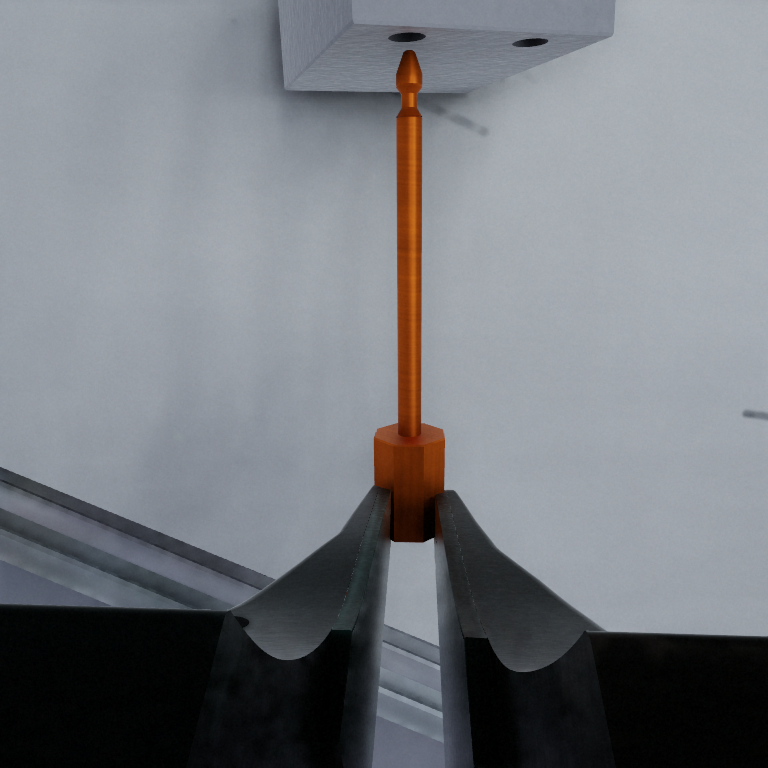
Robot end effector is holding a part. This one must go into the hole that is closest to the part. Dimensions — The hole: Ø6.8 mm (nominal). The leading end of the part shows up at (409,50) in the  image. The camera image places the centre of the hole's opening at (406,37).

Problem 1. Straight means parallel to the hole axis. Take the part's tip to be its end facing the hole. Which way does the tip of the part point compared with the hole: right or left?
Right
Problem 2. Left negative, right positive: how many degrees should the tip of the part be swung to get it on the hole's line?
-2°
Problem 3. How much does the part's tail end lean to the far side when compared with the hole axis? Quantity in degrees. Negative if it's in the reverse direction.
-1
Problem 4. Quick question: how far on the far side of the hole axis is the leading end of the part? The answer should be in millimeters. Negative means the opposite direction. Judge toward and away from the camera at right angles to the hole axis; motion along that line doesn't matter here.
3.1
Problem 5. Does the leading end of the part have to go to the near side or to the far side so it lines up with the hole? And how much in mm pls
Near side, 3.1 mm
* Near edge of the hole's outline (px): (406,32)
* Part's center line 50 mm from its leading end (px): (409,317)
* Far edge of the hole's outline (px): (407,42)
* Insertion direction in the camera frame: [-0.04, -0.96, -0.27]
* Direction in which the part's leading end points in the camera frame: [-0.01, -0.97, -0.25]
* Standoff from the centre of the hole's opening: 1.6 mm
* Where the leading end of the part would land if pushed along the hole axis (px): (408,41)
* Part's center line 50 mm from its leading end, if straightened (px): (415,316)
